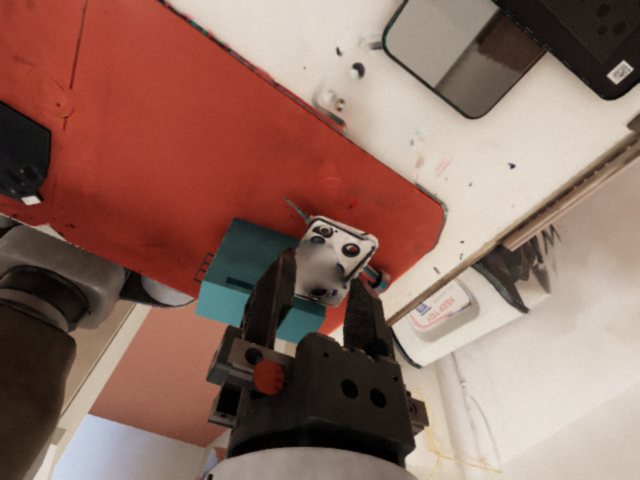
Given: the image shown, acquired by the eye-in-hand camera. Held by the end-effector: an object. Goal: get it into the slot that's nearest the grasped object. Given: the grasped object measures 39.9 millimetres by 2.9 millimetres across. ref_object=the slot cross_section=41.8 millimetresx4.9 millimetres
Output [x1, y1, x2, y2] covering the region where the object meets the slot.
[190, 140, 430, 380]
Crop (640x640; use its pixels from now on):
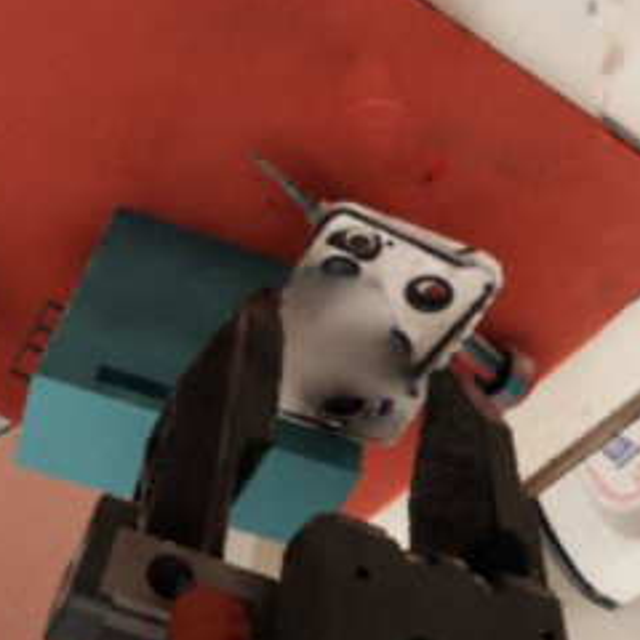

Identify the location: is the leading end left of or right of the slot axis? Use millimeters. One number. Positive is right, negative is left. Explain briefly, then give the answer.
Leading end at x=312, y=423, slot at x=186, y=399
Gap along the axis ≈ 1.7 mm
Pushed straight in, it lands at x=310, y=428
Its miss has a component of 124.7 px right
Scale that way ≈ 4.29 px/mm
Offset = 124.7 / 4.29 = 29.1 mm
Final answer: 29.1

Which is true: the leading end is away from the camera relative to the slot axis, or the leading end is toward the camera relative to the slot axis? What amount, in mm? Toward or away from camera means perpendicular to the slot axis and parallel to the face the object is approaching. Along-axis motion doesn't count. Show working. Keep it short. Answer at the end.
Leading end at x=312, y=423, slot at x=186, y=399
Gap along the axis ≈ 1.7 mm
Pushed straight in, it lands at x=310, y=428
Its miss has a component of 26.7 px away from the camera
Scale that way ≈ 3.26 px/mm
Offset = 26.7 / 3.26 = 8.2 mm
Final answer: away, 8.2 mm

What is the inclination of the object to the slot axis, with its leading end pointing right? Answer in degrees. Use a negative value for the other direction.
-1

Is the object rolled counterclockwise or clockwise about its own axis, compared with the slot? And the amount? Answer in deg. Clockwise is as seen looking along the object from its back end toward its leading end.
counterclockwise, 1°

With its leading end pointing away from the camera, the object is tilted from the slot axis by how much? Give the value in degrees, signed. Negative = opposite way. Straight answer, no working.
1
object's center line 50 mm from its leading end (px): x=397, y=278
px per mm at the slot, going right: 4.4
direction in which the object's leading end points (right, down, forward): [-0.37, 0.70, 0.62]
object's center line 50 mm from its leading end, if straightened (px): x=396, y=273
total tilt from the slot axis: 2°
